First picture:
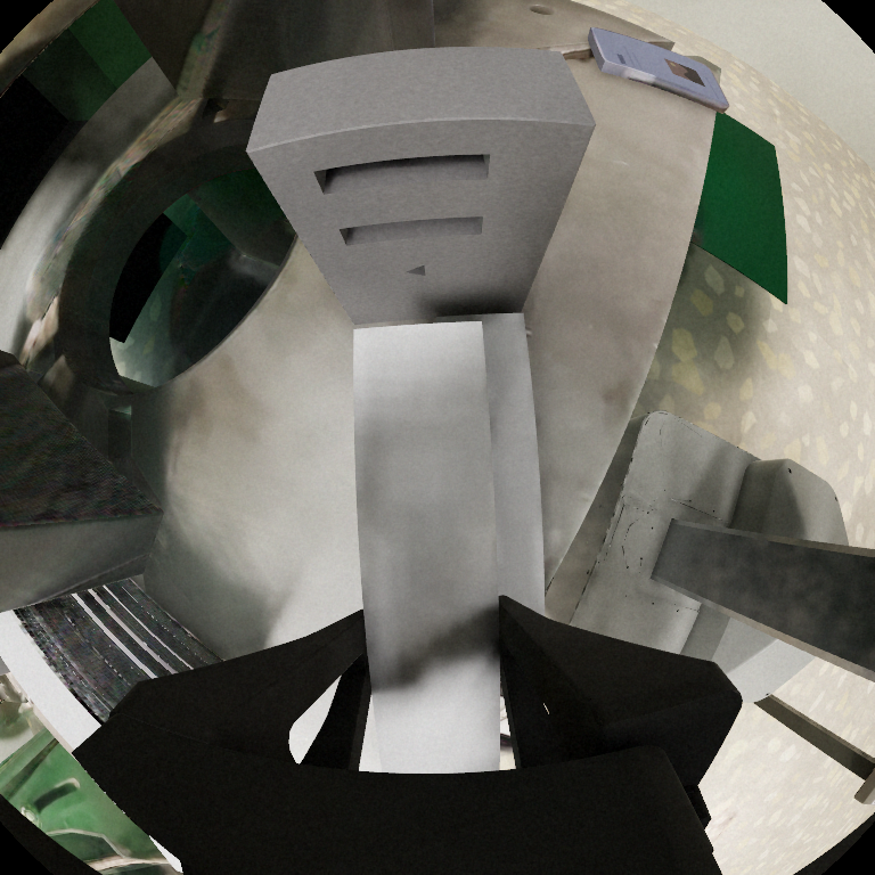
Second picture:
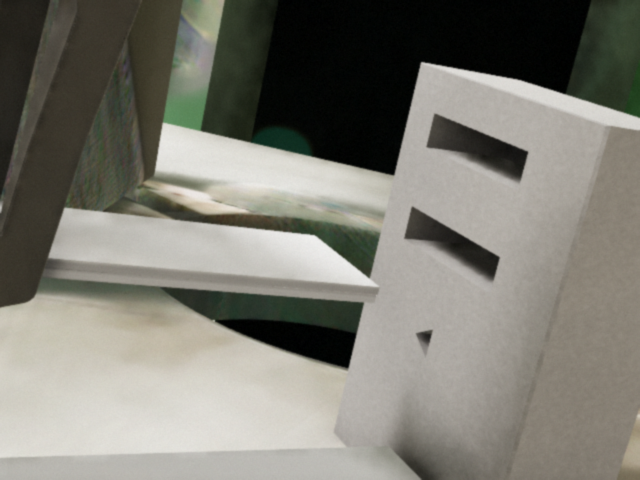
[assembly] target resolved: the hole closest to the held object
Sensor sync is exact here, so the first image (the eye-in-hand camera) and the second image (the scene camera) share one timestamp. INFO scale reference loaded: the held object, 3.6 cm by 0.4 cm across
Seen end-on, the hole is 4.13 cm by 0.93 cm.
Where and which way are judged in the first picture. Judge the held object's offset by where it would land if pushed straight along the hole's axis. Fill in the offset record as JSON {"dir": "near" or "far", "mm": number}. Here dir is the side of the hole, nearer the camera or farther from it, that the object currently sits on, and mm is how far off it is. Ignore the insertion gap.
{"dir": "far", "mm": 7.2}
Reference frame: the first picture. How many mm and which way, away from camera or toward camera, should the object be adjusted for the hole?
7.2 mm toward the camera.
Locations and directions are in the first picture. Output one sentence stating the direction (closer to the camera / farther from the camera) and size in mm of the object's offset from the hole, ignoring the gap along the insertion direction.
The object is 7.2 mm farther from the camera.
